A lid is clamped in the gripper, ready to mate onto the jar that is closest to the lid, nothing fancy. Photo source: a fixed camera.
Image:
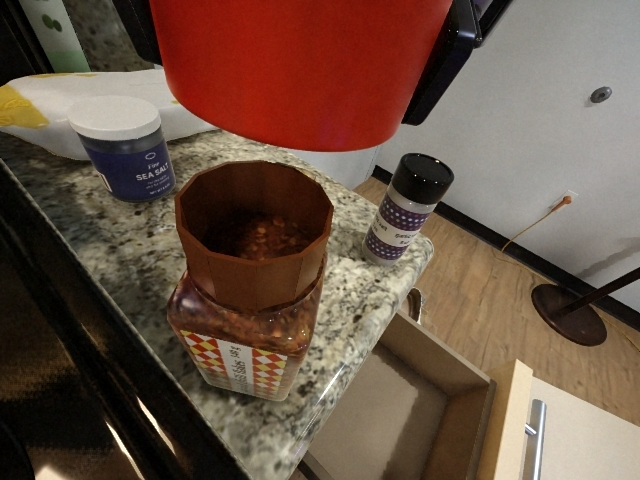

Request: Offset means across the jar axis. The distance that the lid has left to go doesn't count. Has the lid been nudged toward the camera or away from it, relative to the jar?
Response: Away from it
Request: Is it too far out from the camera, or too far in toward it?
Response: Too far out from the camera, 6.3 mm.
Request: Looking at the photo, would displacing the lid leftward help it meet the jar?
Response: Yes
